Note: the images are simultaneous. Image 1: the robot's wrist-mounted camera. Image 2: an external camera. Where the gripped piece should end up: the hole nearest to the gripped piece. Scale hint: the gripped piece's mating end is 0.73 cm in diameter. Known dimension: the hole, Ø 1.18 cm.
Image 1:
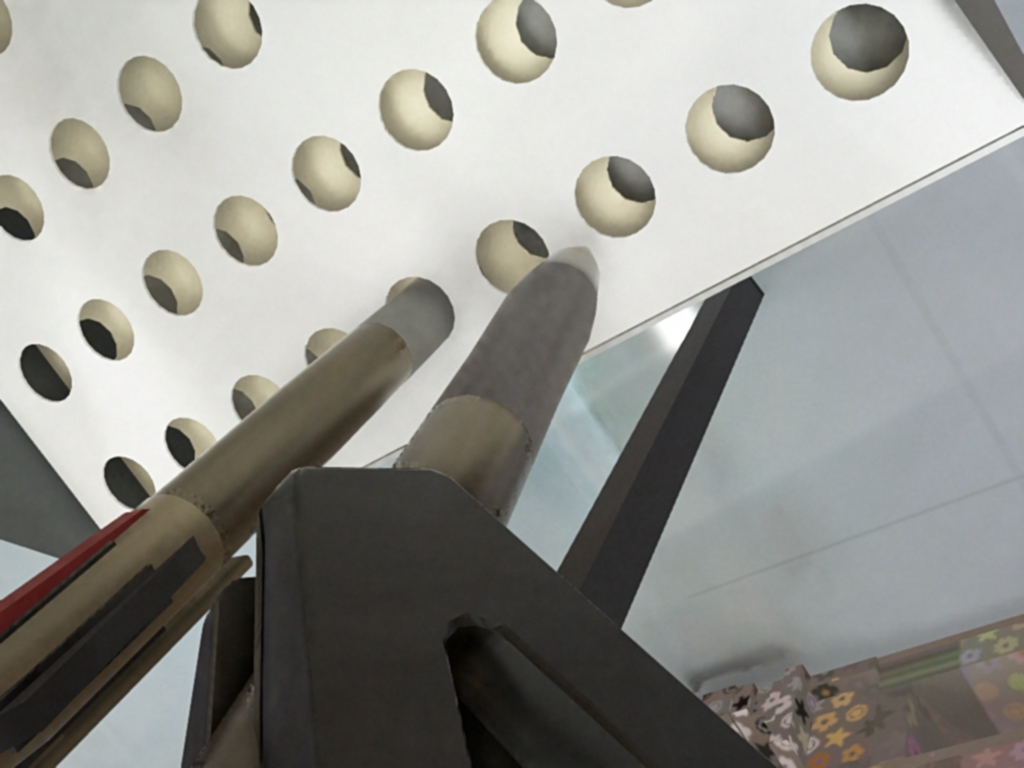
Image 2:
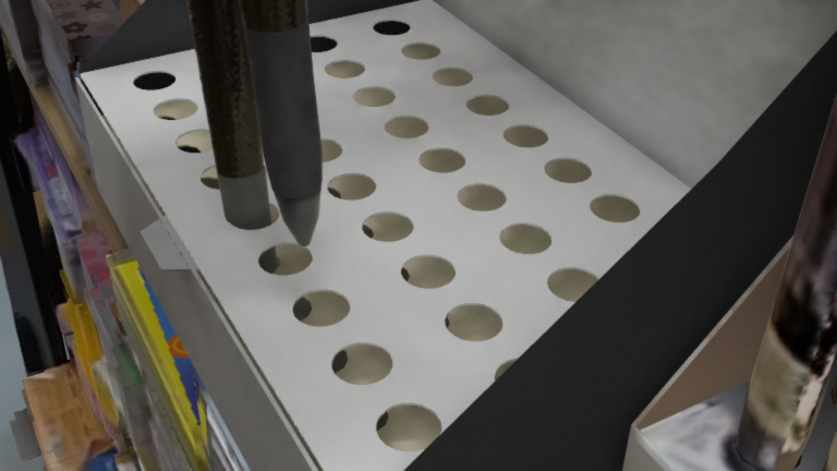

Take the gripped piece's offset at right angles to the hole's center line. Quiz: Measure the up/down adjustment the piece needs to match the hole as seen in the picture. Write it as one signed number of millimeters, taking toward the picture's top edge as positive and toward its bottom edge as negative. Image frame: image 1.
+3 mm
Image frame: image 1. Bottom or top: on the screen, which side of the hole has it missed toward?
bottom
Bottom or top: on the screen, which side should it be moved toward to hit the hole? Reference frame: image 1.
top
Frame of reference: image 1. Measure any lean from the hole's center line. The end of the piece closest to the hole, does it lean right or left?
It leans left.
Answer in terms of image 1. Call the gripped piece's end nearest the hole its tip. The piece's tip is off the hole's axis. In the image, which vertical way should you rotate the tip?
Down
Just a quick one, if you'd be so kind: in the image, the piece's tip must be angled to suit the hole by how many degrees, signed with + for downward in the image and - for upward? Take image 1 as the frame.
+2°
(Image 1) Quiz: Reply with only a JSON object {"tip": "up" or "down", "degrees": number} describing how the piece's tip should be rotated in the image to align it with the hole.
{"tip": "down", "degrees": 2}
